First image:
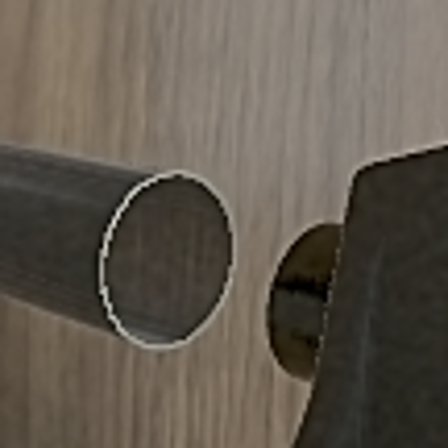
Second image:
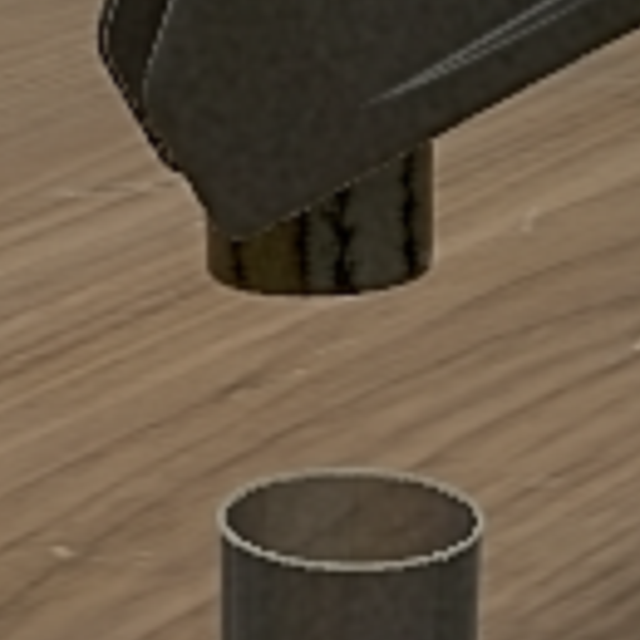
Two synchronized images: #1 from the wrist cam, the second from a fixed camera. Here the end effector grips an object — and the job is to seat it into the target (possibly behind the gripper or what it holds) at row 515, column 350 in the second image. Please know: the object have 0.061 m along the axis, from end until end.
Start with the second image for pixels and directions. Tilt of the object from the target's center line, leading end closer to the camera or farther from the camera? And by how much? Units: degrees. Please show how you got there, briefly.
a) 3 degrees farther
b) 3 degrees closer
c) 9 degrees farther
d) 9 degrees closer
If it were straight, the object would be seen about 73° from end-on
It's seen about 76° from end-on
Its tail end leans 76 - 73 = 3° farther from the camera, so its leading end points closer to the camera
Final answer: b
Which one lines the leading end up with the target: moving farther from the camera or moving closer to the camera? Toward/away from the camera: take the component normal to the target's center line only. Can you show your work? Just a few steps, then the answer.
The second image: leading end at [319, 270], target at [350, 515]
The first image: leading end at [317, 301], target at [172, 261]
Let g be the gap along the axis, d the offset away from the second image's camera, and s the offset to the right in the second image
s ≈ -2.5 mm
In the second image it looks 17.2 mm out along the axis: 0.93 g + 0.37 d = 17.2
In the first image it looks 0.3 mm across the axis (down is positive): 0.65 d + 0.76 s = 0.3
Solving: g = 17.1 mm, d = 3.4 mm
Final answer: closer
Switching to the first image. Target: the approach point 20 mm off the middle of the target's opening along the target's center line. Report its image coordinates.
[312, 296]
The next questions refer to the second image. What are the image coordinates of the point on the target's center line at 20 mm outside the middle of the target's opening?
[355, 245]
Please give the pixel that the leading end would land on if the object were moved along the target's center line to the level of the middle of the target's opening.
[315, 497]
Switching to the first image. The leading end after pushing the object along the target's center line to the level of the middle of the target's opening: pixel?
[199, 271]
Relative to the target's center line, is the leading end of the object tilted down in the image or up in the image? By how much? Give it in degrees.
0 degrees
